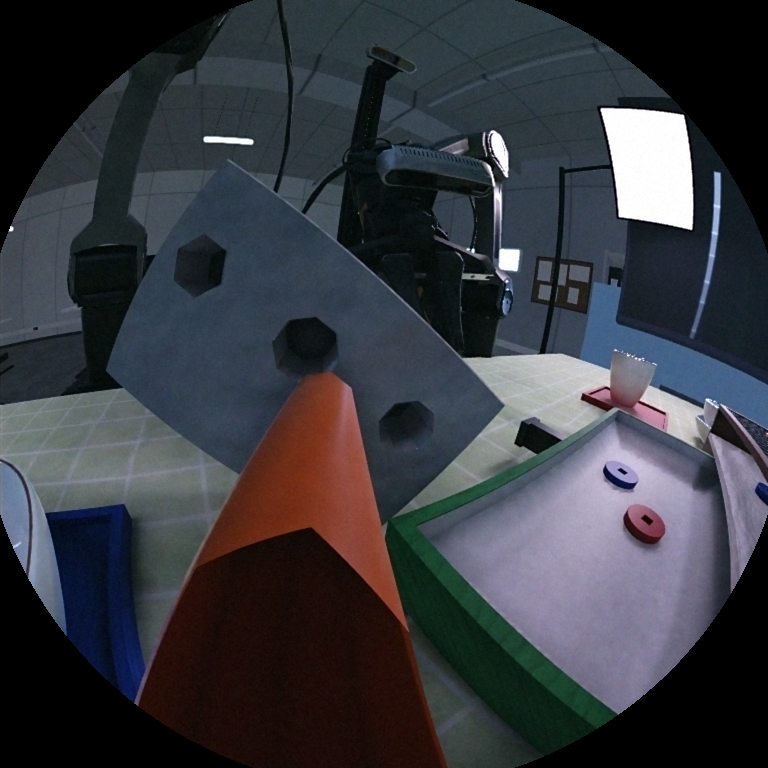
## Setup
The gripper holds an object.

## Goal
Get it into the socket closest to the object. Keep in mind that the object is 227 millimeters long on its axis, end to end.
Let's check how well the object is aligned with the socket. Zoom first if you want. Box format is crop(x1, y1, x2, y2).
crop(70, 290, 450, 670)
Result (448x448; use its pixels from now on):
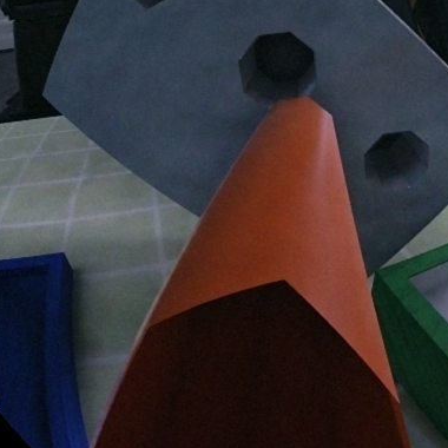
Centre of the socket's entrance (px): (278,72)
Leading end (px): (297,133)
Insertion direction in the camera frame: [-0.20, -0.34, 0.92]
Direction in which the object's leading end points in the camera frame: [-0.16, -0.21, 0.97]
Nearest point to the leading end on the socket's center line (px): (274,82)
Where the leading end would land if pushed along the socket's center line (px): (297,118)
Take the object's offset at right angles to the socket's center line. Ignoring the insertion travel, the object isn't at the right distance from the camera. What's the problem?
It's too far from the camera.
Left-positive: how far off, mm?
-6.2 mm
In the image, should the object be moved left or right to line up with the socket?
Left
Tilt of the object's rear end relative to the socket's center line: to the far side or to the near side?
Near side
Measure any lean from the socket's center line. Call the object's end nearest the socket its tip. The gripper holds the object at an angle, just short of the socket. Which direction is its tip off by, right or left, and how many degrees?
Right, 4 degrees
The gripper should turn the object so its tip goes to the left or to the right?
So the tip goes to the left.
